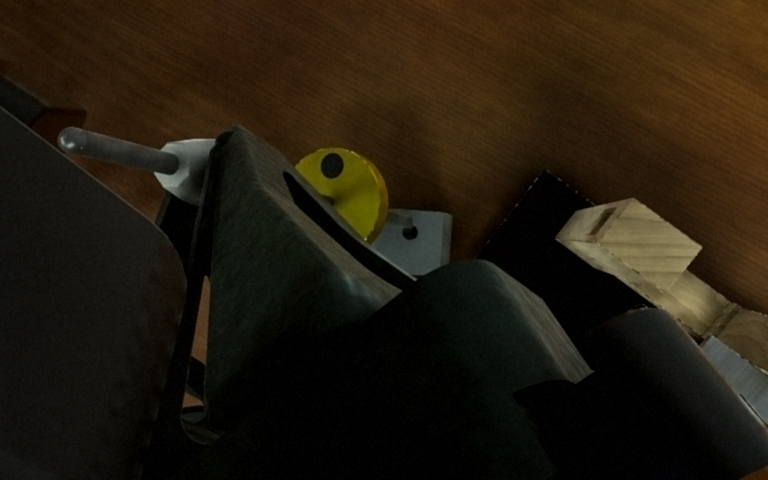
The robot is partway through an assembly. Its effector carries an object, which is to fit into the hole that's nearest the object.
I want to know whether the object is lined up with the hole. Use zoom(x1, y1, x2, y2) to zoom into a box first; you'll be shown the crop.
zoom(350, 180, 450, 280)
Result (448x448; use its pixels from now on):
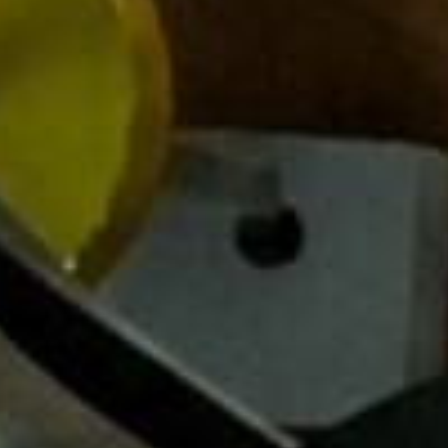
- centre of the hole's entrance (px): (268, 234)
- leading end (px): (272, 191)
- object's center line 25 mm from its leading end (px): (153, 162)
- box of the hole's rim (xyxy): [233, 199, 303, 269]
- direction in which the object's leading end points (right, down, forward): [0.38, 0.06, 0.92]
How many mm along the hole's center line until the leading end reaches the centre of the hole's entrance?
Can't tell exactly when looking along the axis: roughly 0 to 7 mm. A side view would help.
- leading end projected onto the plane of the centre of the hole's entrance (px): (274, 191)
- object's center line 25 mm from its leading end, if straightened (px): (230, 186)
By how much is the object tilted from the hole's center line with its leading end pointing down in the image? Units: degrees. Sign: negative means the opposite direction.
4
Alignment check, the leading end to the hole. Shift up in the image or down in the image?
down
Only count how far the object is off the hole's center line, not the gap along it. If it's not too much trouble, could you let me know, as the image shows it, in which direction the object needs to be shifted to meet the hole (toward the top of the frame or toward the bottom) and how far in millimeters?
Toward the bottom of the frame, 3 mm
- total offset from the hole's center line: 4 mm
